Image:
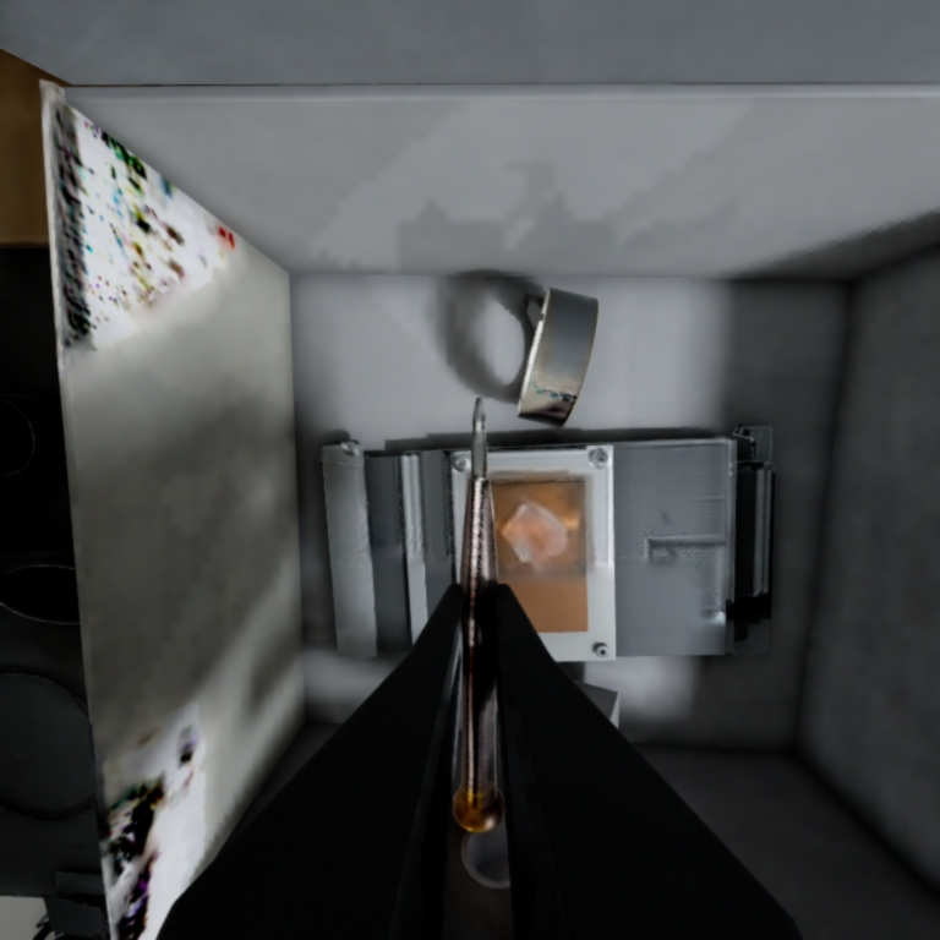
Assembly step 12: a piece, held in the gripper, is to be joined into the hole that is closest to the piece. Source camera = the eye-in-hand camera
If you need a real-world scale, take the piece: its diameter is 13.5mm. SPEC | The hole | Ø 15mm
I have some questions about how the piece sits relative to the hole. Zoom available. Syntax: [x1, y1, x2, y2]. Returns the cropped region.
[280, 630, 590, 940]
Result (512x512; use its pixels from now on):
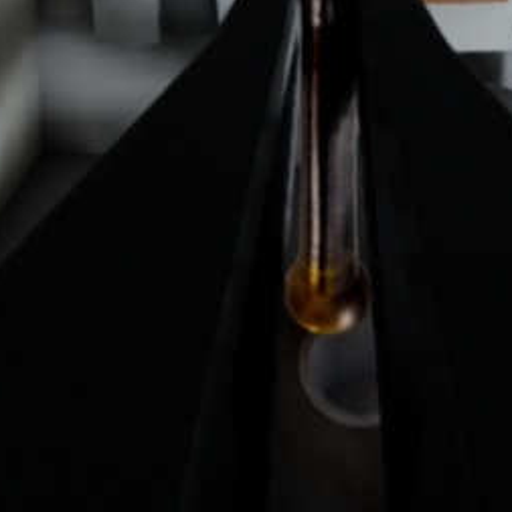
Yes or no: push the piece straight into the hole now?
No. Shift the piece 4.7 mm to the right and 4.2 mm toward the viewer. Then slide it straight in.
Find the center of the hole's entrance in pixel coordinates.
(357, 362)
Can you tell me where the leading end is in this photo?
(328, 301)
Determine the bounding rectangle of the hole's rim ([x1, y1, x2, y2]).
[309, 317, 407, 414]
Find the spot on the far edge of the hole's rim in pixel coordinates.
(357, 316)
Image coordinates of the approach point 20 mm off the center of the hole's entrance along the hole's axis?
(358, 241)
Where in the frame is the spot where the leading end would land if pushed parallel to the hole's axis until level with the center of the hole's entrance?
(327, 335)
